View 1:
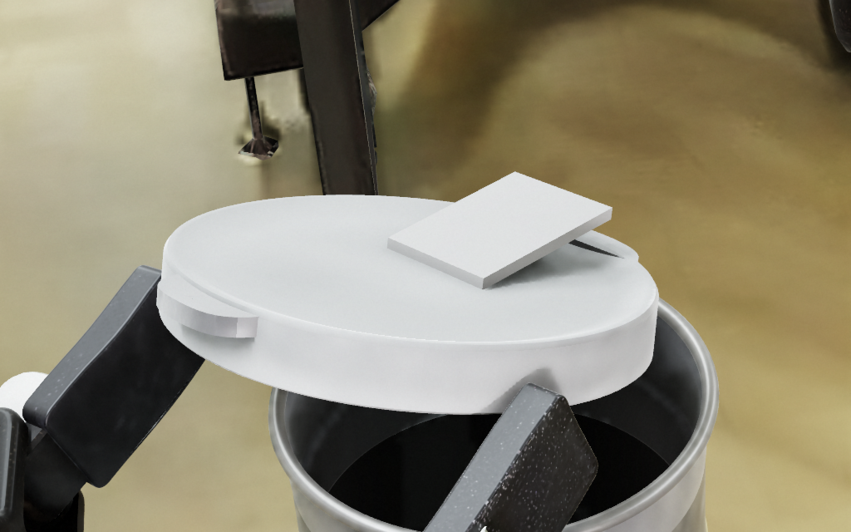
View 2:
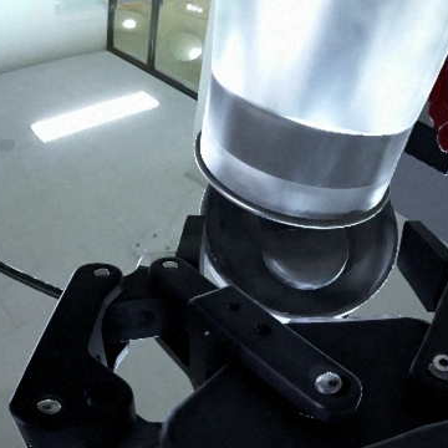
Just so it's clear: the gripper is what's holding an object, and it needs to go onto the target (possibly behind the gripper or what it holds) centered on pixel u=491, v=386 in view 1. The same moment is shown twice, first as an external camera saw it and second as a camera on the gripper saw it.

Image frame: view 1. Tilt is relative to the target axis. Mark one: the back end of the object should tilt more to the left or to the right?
left
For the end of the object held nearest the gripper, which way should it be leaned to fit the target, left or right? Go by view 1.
left
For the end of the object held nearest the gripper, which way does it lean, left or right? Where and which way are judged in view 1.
right
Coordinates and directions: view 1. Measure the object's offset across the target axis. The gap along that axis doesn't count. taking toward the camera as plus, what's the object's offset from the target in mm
+5 mm
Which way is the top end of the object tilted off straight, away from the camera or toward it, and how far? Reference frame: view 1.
Away from the camera, 19 degrees
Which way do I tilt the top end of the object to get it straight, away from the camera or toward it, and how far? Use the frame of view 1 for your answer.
Toward the camera, 19 degrees
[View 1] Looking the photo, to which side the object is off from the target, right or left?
Left
